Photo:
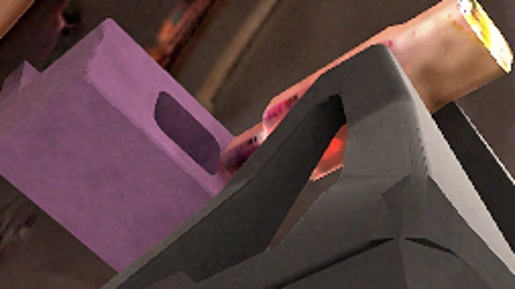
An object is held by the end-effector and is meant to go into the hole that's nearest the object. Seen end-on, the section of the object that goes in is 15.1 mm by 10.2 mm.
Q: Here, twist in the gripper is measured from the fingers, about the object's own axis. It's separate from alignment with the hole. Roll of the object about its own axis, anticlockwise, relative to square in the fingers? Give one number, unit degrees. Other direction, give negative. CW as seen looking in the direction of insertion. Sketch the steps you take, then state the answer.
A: Across its leading end, its midline runs from (227, 146) to (260, 187)
Square in the fingers, that would run from (226, 150) to (262, 184)
So it's rolled about 11° clockwise
So: -11

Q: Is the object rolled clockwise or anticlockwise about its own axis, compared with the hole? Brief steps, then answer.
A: Across its leading end, its midline runs from (227, 146) to (260, 187)
Matched to the hole, that would run from (225, 150) to (262, 183)
So it's rolled about 12° clockwise
So: clockwise

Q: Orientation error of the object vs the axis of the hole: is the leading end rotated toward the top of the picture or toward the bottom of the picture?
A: up

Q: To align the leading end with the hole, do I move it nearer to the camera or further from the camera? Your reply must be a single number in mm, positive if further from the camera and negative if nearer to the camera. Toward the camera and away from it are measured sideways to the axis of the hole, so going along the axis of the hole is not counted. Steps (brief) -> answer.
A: Leading end at (244, 167), hole at (188, 132)
Gap along the axis ≈ 2.7 mm
Pushed straight in, it lands at (234, 174)
Its miss has a component of 13.0 px further from the camera
Scale that way ≈ 2.16 px/mm
Offset = 13.0 / 2.16 = 6.0 mm
So: -6.0

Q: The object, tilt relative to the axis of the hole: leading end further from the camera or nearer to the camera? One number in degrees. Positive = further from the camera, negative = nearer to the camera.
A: 11

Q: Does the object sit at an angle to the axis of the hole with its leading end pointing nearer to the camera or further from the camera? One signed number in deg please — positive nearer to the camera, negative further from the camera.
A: -11

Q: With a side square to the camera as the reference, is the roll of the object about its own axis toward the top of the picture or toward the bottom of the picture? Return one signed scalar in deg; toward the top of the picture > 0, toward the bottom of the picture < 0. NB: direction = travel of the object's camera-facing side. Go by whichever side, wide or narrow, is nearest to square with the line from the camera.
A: -17

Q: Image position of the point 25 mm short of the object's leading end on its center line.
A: (337, 112)

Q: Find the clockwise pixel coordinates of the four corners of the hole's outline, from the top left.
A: (160, 85), (221, 143), (216, 181), (151, 121)

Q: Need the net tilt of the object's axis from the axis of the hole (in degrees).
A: 12°
